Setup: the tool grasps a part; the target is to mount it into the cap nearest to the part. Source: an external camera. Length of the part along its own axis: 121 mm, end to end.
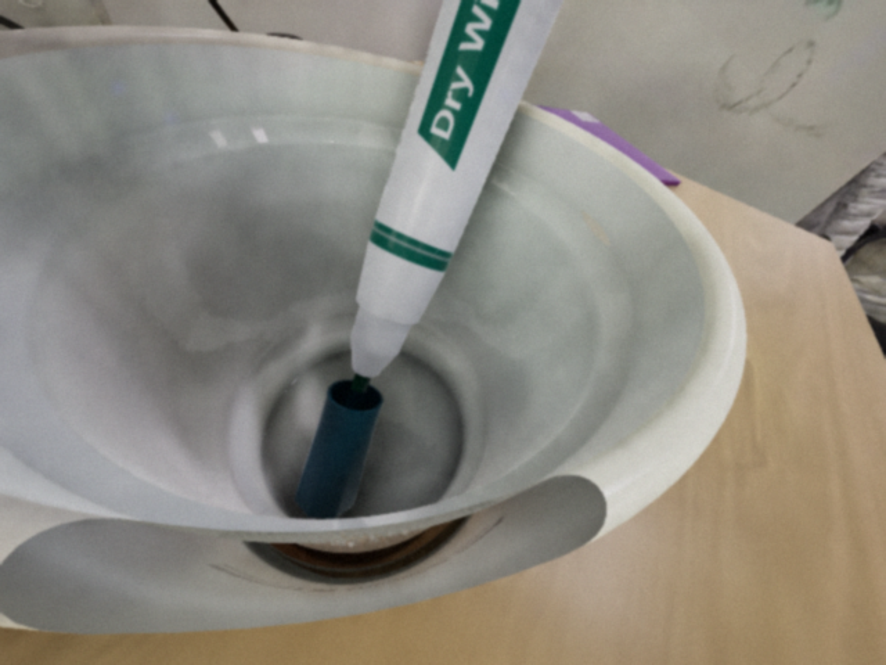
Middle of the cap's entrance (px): [356, 394]
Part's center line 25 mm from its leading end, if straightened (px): [385, 304]
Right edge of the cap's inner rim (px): [380, 400]
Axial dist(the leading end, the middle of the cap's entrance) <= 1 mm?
Yes
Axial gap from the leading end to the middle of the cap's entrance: 1 mm
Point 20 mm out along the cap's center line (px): [377, 325]
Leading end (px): [357, 392]
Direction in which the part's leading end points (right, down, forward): [-0.39, 0.87, 0.31]
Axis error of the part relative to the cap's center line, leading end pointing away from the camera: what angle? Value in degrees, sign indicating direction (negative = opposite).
2
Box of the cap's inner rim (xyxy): [330, 380, 380, 410]
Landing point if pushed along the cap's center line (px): [357, 394]
